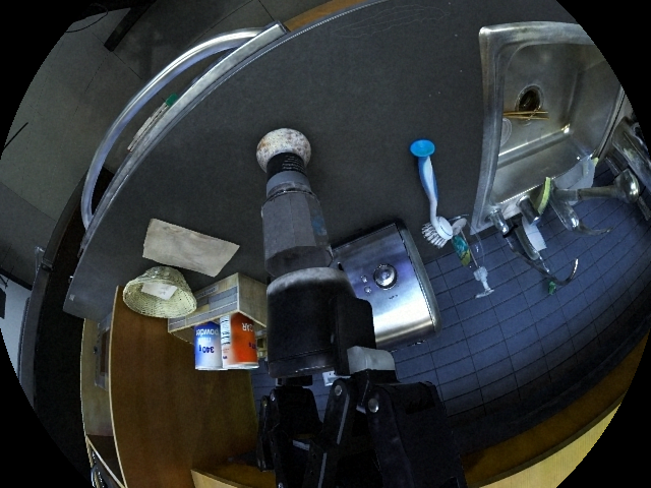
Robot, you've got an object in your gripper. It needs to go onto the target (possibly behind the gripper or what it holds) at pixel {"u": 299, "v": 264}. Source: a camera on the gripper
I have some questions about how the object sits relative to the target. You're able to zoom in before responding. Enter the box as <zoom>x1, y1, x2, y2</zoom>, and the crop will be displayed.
<zoom>200, 200, 420, 420</zoom>
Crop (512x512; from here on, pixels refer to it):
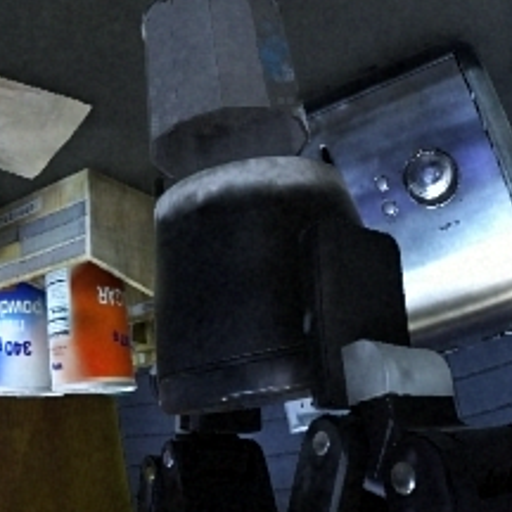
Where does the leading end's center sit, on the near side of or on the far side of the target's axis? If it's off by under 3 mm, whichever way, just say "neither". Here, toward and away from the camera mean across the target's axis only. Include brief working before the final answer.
Leading end at (250, 200), target at (230, 150)
Gap along the axis ≈ 23.1 mm
Pushed straight on, it lands at (238, 125)
Its miss has a component of 23.5 px to the near side
Scale that way ≈ 1.65 px/mm
Offset = 23.5 / 1.65 = 14.2 mm
Answer: Near side
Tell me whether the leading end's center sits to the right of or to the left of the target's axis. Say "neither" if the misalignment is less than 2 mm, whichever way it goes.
Right
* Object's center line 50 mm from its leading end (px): (287, 391)
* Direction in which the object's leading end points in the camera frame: [-0.20, -0.83, 0.53]
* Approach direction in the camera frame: [-0.19, -0.83, 0.52]
